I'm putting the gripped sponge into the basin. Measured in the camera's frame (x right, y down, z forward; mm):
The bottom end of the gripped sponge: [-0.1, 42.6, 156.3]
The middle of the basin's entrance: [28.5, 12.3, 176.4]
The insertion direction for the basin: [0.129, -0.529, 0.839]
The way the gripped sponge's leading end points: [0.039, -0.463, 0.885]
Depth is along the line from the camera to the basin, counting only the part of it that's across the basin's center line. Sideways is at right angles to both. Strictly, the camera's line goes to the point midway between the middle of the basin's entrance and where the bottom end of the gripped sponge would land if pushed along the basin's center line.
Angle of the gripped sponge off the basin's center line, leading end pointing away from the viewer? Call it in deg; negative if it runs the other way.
5
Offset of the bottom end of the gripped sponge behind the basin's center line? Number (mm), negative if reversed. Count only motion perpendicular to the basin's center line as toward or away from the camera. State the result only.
15.4
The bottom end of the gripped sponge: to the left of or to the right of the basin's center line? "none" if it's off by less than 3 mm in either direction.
Left
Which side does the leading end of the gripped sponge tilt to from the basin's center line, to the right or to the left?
Left
